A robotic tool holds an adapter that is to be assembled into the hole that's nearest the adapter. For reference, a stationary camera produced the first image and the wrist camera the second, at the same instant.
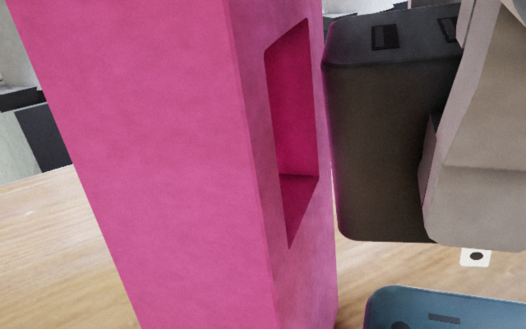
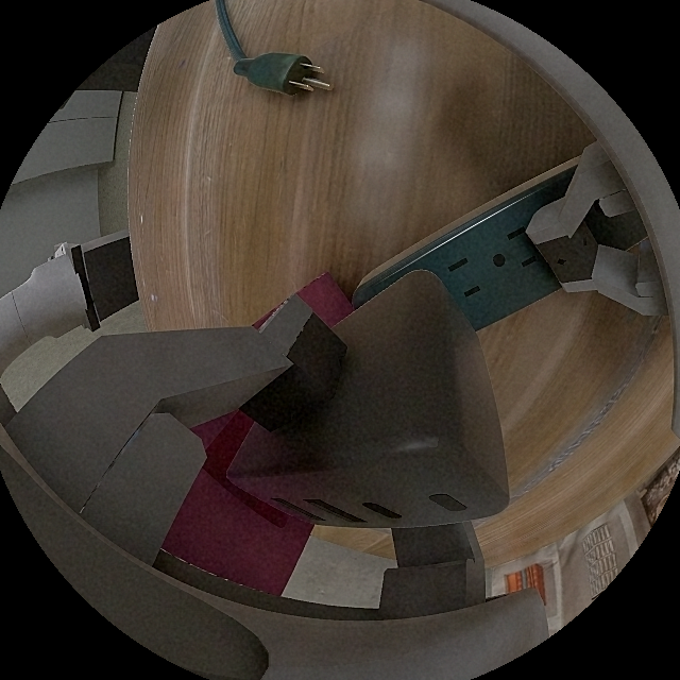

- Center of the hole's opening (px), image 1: (298, 130)
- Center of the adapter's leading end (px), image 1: (333, 130)
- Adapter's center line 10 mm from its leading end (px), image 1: (378, 128)
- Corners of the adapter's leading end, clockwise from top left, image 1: (329, 19), (342, 169), (336, 237), (317, 66)
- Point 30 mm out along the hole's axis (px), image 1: (434, 134)
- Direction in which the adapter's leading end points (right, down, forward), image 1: [-0.96, 0.03, 0.28]
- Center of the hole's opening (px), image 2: (279, 441)
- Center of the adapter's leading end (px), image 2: (296, 439)
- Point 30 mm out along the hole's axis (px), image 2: (355, 425)
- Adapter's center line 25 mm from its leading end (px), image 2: (359, 418)
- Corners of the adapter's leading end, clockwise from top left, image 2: (290, 363), (344, 409), (306, 523), (224, 479)
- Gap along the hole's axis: 8.3 mm
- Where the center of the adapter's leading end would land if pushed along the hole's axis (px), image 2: (279, 442)
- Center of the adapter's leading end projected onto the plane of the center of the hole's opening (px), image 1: (298, 129)
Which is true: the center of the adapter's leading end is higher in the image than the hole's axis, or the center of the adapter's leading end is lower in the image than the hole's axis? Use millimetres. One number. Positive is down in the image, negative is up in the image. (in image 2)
0.1
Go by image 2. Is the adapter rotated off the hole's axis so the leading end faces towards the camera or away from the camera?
Away
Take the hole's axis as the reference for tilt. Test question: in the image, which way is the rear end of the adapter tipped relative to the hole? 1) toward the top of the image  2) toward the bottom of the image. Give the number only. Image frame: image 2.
1
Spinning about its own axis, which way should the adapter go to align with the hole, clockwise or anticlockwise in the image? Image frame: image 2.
It should go clockwise.
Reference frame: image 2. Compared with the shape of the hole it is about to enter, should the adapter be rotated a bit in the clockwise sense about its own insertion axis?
Yes
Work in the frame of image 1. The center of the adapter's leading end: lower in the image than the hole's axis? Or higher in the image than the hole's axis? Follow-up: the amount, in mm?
0.2 mm higher
